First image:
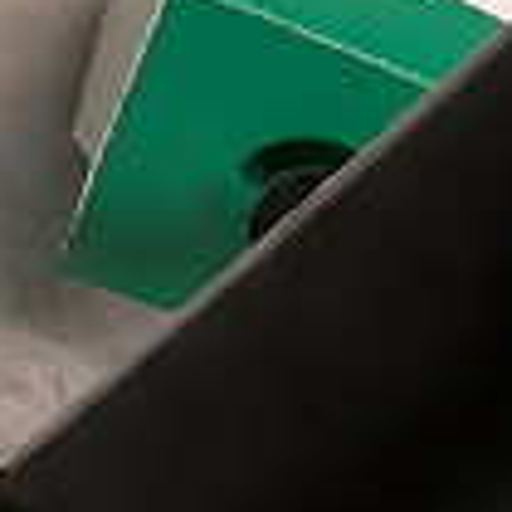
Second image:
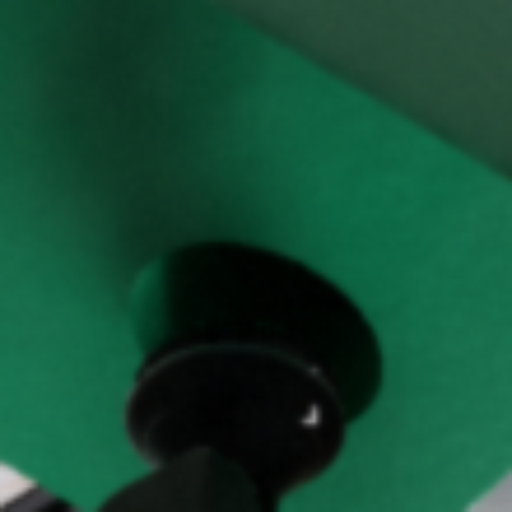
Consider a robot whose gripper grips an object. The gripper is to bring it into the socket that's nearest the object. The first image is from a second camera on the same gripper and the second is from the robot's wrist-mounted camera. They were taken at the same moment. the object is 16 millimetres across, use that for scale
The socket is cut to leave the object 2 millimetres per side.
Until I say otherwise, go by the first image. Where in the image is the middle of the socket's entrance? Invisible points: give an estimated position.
[308, 200]
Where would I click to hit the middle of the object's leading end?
[310, 218]
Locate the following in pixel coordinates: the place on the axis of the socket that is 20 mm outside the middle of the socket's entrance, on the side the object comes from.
[300, 318]
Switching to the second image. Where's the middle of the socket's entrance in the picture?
[253, 344]
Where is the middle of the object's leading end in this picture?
[238, 379]
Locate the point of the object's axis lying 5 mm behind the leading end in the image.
[234, 434]
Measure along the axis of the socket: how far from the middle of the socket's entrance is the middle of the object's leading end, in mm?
3.4 mm
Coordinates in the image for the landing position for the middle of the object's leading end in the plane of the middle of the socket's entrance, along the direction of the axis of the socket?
[253, 348]
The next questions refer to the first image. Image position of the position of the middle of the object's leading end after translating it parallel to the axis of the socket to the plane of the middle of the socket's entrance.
[311, 200]
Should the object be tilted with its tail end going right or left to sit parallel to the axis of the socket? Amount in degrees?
5° left
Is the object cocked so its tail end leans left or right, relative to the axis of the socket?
right
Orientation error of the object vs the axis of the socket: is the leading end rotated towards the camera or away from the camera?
away
